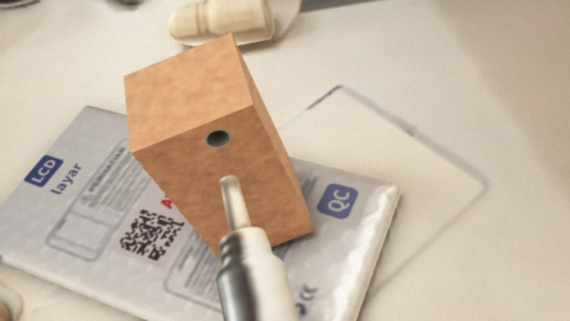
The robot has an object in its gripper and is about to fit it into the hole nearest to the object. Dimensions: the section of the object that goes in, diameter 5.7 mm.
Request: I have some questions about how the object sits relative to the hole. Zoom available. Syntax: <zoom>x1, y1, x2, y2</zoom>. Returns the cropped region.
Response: <zoom>50, 70, 290, 310</zoom>
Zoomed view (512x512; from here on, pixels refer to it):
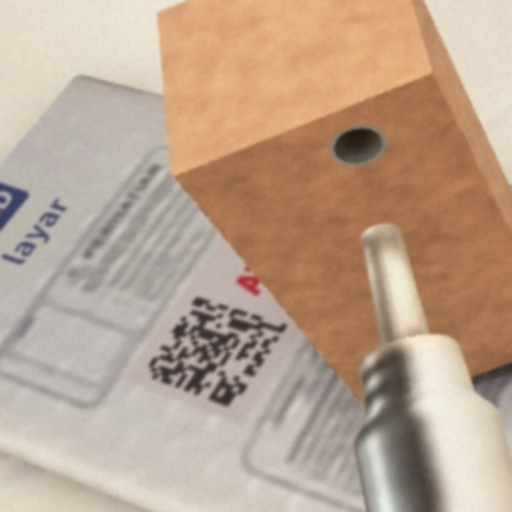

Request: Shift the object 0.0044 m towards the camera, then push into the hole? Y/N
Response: No. That move goes the wrong way. Swing the object's rear end 11° towards the camera, pivoting on its leading end. Move the object 0.0044 m away from the camera. Then push it straight in.

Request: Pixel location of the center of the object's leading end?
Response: (380, 234)

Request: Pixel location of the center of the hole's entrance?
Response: (358, 146)

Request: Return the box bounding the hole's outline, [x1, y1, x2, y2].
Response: [333, 128, 382, 163]

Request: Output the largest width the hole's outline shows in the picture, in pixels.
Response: 49

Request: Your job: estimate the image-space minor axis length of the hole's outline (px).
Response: 34

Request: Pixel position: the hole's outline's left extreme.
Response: (334, 151)

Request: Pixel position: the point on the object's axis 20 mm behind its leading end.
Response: (414, 380)

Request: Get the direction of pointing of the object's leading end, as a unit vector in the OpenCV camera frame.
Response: [-0.25, -0.84, 0.49]

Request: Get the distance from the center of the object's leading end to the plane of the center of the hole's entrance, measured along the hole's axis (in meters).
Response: 0.0199

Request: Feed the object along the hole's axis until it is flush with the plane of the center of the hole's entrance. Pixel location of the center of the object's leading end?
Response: (355, 123)
